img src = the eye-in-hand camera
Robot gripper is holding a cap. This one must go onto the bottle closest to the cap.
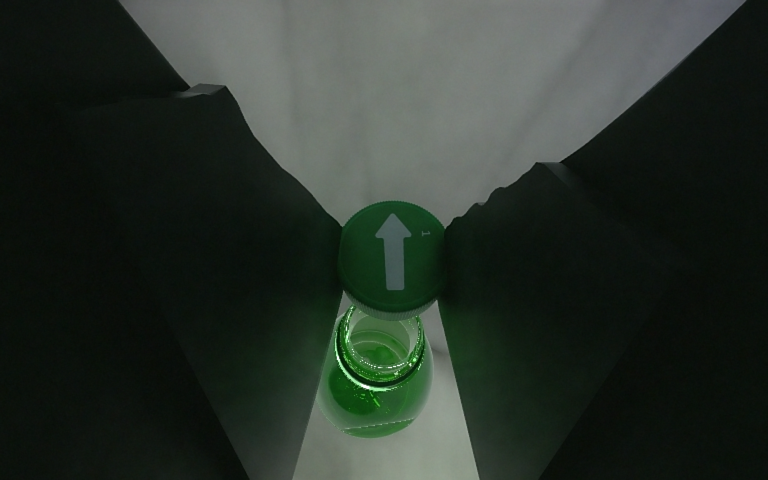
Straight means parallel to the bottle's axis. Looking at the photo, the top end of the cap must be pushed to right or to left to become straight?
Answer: right
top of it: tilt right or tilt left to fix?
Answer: right
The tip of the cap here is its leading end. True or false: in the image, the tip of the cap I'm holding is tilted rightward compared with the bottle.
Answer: True
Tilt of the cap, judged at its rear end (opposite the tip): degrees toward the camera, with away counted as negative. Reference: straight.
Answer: 9.6°
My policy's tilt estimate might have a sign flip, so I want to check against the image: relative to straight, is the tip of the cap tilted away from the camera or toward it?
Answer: The tip is tilted away from the camera.
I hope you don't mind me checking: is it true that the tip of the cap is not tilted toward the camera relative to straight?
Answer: Yes
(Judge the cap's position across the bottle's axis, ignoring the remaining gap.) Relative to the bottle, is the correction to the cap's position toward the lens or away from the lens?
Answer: Toward the lens
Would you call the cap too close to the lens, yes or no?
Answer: No
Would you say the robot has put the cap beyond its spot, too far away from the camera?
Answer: Yes
